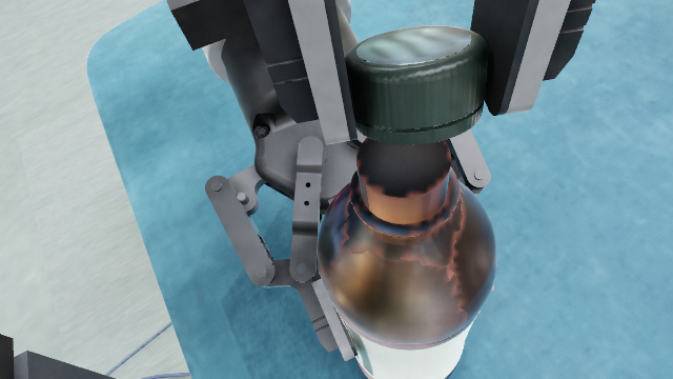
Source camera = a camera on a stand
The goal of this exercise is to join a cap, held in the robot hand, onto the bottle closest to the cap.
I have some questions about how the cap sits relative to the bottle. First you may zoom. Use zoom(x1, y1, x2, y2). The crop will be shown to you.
zoom(260, 0, 550, 290)
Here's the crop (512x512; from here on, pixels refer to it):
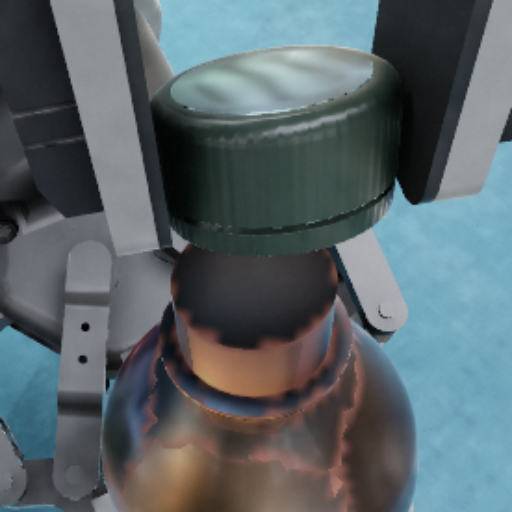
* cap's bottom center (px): [275, 201]
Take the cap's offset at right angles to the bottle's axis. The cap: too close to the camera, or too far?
Too close
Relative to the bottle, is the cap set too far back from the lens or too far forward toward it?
Too far forward toward the lens, 2.3 mm.
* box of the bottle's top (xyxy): [170, 217, 338, 349]
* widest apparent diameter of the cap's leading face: 228 px
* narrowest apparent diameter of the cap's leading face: 101 px
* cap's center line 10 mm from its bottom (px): [271, 125]
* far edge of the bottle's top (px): [253, 217]
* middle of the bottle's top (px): [252, 279]
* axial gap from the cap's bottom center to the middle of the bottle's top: 19.1 mm
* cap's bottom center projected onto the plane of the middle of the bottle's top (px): [273, 291]
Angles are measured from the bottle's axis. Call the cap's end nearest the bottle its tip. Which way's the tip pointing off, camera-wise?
Toward the camera.
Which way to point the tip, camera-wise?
Away from the camera.
